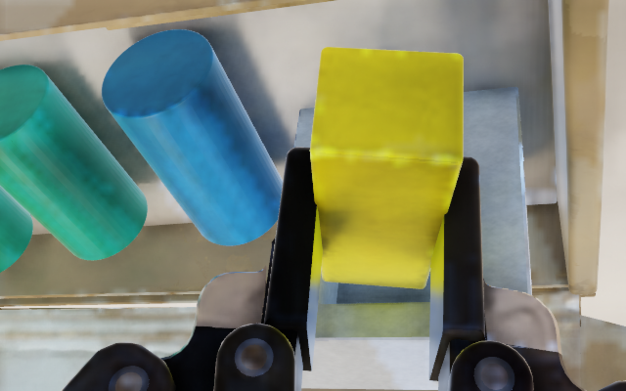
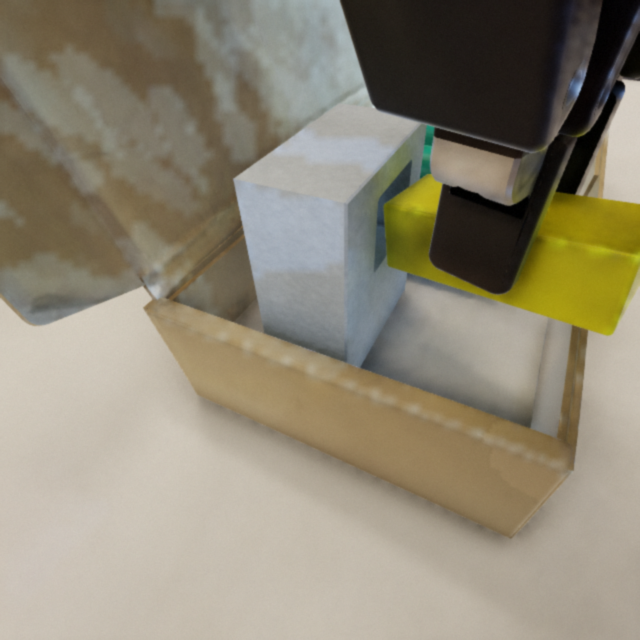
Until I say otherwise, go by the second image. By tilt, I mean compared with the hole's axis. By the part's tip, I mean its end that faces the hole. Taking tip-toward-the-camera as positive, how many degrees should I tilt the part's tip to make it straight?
17 degrees

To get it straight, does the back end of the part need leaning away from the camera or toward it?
Away from the camera

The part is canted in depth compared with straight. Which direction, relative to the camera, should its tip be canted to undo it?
Toward the camera
